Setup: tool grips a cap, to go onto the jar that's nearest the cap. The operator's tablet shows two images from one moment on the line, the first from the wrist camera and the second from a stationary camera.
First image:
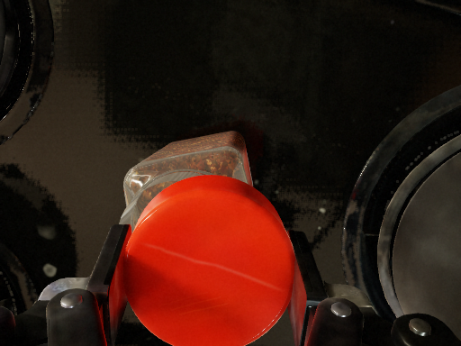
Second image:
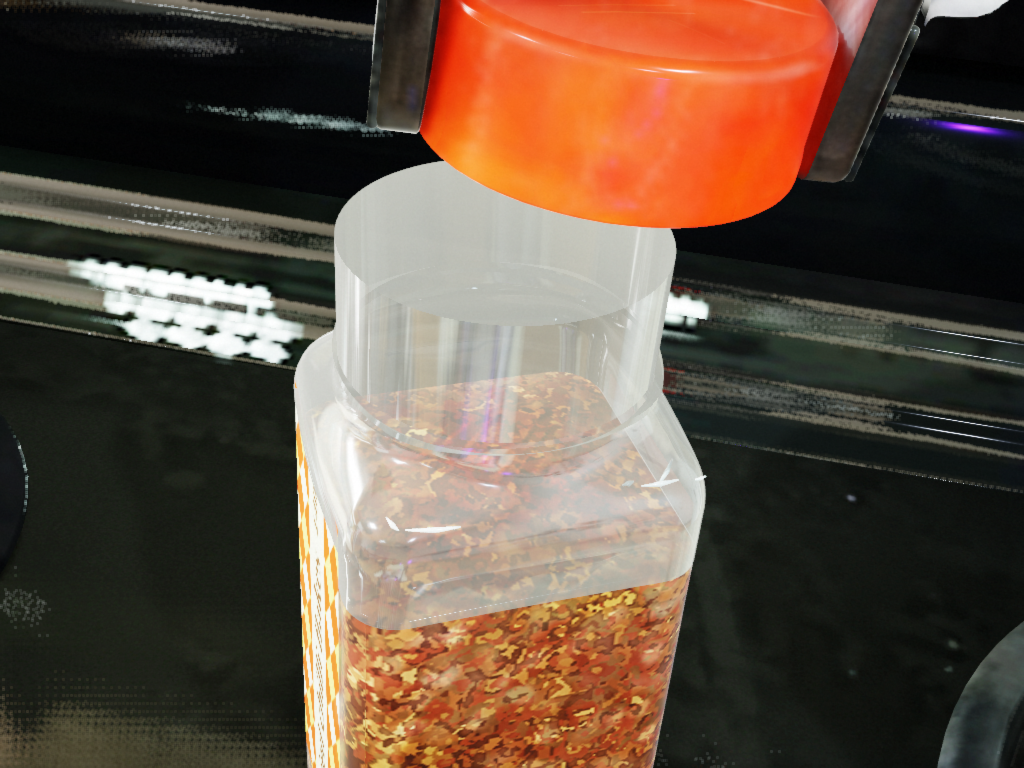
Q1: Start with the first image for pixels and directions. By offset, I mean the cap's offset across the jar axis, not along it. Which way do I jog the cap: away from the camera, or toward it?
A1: away

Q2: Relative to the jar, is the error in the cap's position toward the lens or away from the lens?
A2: Toward the lens

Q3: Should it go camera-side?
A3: No.

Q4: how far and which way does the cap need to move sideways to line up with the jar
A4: 11.9 mm left

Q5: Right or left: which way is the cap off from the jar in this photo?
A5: It's off to the right.

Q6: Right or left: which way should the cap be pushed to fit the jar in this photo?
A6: It should be pushed to the left.

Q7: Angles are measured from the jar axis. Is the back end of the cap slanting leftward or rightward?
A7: It slants rightward.
